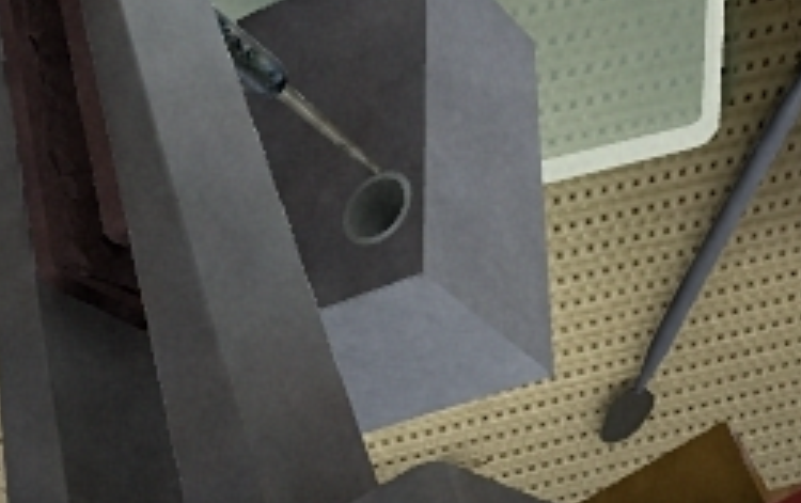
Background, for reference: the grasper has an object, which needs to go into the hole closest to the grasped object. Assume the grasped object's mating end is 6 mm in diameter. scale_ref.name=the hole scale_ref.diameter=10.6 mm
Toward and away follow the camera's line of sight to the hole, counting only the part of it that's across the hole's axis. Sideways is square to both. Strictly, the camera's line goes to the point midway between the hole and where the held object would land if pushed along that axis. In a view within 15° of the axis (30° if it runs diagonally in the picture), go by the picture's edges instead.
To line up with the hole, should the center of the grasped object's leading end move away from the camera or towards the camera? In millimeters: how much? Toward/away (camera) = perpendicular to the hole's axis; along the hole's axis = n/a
Away, 1.6 mm
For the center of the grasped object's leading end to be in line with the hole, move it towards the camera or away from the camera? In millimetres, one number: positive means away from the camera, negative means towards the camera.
1.6
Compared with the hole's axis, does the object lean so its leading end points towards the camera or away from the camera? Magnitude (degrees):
Towards, 1°
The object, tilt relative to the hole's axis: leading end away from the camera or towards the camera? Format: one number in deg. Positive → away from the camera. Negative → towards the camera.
-1
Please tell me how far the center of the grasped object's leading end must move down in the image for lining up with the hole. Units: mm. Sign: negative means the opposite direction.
4.4
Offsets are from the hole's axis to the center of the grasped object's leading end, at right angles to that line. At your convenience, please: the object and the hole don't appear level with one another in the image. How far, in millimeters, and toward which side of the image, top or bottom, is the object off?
Toward the top, 4.4 mm
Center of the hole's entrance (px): [376, 207]
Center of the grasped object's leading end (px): [379, 171]
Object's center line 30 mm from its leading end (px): [252, 64]
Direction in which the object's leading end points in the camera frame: [0.56, 0.58, 0.59]
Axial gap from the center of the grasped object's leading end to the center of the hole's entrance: 5.6 mm
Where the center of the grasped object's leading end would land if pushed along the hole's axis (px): [400, 189]
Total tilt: 1°
